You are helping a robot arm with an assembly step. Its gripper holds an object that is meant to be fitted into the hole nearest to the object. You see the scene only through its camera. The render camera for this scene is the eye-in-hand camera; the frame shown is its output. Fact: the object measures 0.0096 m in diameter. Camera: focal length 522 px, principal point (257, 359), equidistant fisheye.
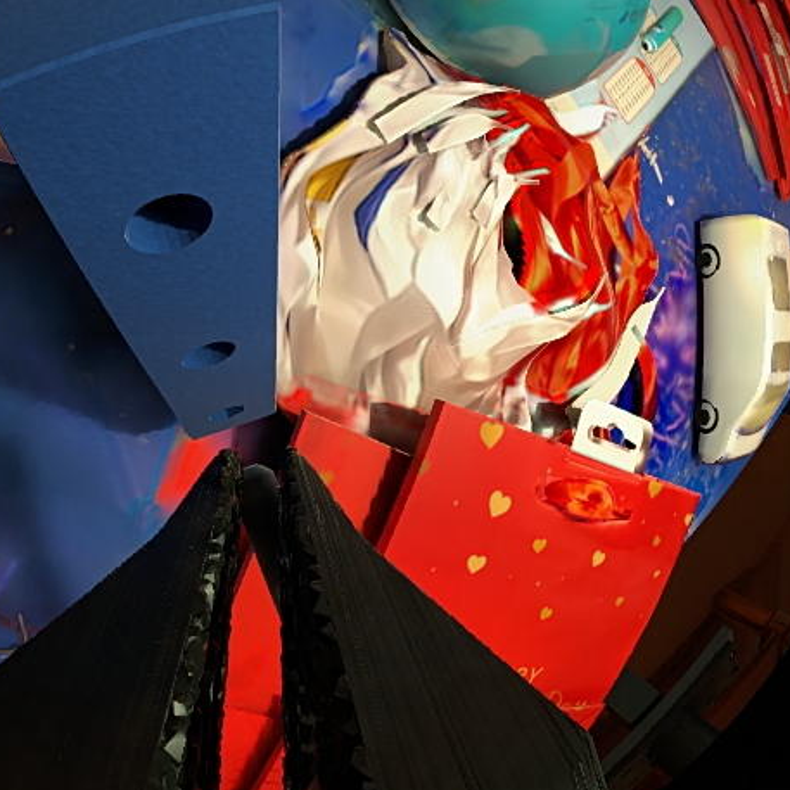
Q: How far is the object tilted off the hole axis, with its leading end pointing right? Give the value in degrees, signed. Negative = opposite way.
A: -0.6
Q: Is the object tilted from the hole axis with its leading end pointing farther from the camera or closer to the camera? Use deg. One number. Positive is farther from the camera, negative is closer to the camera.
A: -14.9
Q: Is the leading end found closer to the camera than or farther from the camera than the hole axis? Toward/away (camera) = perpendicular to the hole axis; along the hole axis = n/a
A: Closer
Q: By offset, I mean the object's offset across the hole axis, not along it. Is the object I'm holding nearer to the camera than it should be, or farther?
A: It's nearer than it should be.
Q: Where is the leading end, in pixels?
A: (247, 468)
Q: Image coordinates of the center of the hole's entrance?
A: (208, 355)
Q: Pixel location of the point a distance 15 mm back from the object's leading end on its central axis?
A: (271, 534)
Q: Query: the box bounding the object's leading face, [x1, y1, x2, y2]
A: [229, 461, 265, 474]
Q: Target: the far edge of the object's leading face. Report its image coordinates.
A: (246, 466)
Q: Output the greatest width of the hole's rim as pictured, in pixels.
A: 57 px
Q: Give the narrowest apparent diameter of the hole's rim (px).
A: 22 px
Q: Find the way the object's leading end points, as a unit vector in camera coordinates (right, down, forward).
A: [-0.34, -0.94, 0.09]
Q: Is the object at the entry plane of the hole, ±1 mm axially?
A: No
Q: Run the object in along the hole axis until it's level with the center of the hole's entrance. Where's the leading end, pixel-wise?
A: (206, 348)
